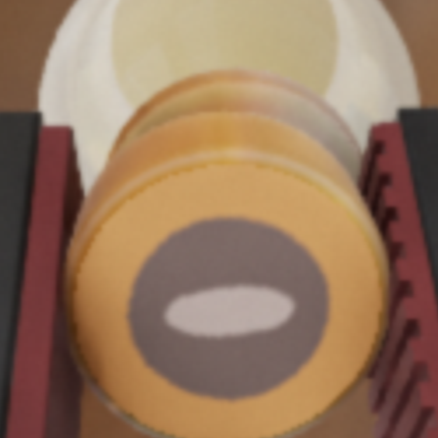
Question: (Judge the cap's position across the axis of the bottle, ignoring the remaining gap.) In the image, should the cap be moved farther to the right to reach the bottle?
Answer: Yes
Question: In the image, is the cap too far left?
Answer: Yes
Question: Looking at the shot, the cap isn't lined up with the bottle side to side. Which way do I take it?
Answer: Right
